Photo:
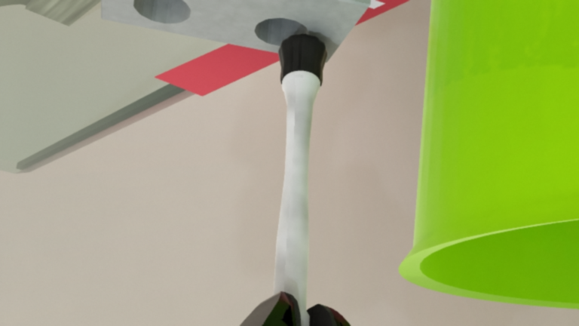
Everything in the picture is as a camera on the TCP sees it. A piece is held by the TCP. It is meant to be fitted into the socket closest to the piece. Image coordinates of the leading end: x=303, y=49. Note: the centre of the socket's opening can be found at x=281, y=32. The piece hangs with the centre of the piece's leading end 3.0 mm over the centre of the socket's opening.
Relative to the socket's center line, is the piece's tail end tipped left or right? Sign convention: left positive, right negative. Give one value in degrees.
0
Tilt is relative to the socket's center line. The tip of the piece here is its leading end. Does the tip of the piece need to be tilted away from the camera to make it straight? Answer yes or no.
no
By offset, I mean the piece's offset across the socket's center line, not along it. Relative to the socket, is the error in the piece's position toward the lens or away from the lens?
Away from the lens
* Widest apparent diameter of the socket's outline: 55 px
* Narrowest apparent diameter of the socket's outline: 28 px
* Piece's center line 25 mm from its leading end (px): x=299, y=117
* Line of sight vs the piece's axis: 47 deg
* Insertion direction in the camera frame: [0.06, -0.95, 0.32]
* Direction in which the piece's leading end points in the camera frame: [0.05, -0.84, 0.55]
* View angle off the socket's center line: 60 deg
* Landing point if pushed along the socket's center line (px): x=303, y=40
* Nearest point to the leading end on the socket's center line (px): x=280, y=41
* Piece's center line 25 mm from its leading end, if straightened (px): x=297, y=129
